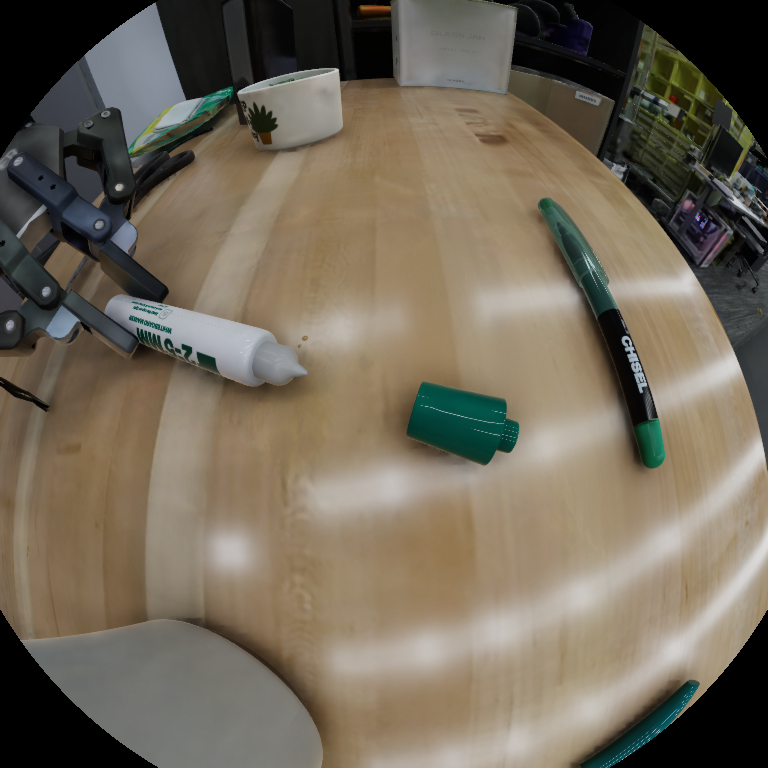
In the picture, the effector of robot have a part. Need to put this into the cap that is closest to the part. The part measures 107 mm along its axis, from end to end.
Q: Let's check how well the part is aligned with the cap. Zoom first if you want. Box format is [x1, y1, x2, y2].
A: [190, 190, 520, 520]
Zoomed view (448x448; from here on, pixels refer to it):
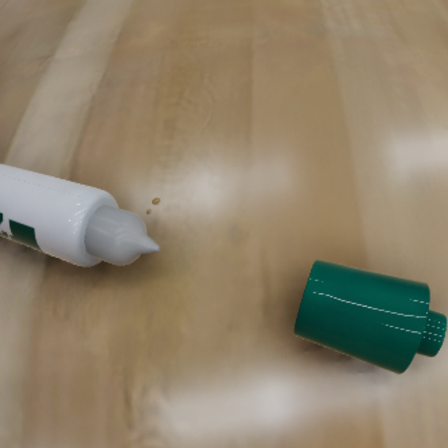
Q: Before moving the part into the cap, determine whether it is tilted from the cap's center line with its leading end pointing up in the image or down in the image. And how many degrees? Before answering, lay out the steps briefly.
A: Leading end at (159, 249)
30 mm back along its center line: (51, 215)
If it were straight, that would be at (51, 215)
The difference has a component of 0.1 px up in the image
At about 4.26 px/mm, that's 0.1 / 4.26 = 0.0 mm
Its rear end leans asin(0.0 / 30) = 0° that way
So: 0°
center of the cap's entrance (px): (304, 296)
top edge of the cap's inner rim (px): (315, 262)
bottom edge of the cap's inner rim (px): (294, 331)
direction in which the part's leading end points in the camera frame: [0.95, 0.28, -0.17]
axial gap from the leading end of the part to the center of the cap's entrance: 31.0 mm
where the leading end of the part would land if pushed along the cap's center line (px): (305, 293)
